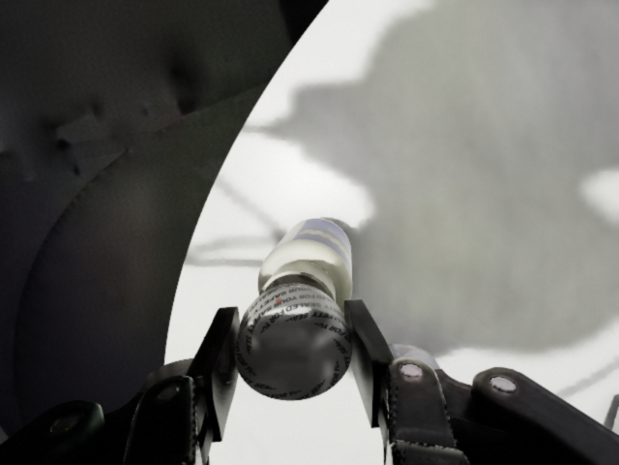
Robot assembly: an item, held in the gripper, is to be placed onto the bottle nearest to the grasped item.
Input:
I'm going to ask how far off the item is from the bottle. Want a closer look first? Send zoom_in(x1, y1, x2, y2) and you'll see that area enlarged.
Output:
zoom_in(210, 220, 390, 400)
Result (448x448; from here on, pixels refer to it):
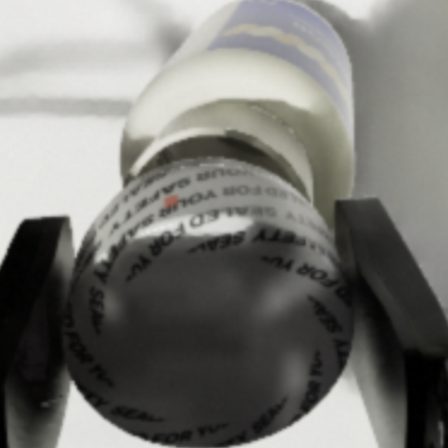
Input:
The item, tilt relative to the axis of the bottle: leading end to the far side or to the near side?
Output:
Near side
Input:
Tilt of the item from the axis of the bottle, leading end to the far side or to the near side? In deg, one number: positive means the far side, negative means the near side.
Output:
-3
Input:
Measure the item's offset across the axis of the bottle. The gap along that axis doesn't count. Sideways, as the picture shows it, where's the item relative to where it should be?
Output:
Too far right
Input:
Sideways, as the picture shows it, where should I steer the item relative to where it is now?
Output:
Further left
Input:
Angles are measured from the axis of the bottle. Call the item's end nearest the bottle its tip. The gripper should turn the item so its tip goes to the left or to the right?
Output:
So the tip goes to the right.
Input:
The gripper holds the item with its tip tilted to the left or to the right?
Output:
The tip is tilted to the left.
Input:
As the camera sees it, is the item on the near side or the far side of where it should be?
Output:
the far side
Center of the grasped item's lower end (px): (207, 260)
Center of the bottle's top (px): (215, 221)
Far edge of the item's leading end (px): (175, 351)
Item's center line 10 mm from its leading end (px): (208, 304)
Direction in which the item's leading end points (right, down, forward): [-0.07, -0.34, 0.94]
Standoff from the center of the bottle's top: 7 mm
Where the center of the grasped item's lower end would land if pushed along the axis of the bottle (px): (215, 236)
